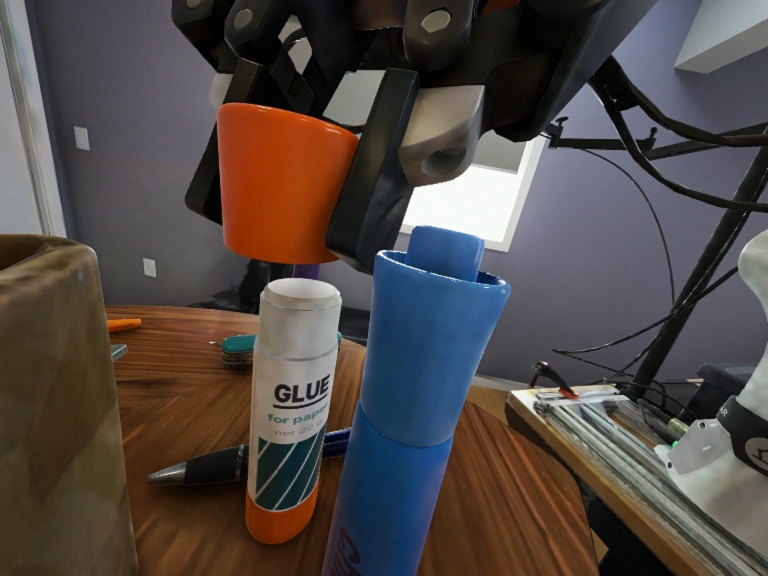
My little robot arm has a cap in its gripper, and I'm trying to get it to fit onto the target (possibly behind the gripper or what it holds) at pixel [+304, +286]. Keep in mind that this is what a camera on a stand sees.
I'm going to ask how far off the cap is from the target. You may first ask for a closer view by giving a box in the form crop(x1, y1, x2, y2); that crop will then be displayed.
crop(120, 80, 460, 420)
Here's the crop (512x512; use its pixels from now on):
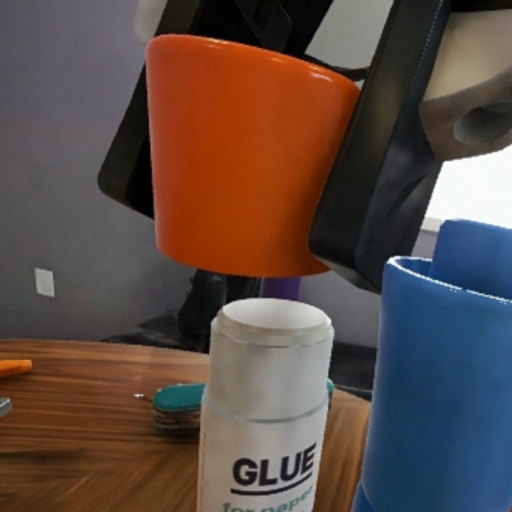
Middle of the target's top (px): (278, 311)
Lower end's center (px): (257, 250)
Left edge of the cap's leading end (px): (157, 241)
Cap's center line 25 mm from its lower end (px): (261, 69)
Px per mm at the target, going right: 5.0
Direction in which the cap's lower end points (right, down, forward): [-0.16, 0.91, 0.37]
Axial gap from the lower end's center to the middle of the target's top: 14.5 mm
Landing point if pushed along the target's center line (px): (251, 334)
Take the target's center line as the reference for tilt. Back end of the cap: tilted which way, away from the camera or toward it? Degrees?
Toward the camera, 6°
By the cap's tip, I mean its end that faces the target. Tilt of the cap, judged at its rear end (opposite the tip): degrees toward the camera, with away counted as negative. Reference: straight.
6°
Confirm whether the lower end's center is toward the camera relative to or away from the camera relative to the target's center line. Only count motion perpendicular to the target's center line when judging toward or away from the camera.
Toward
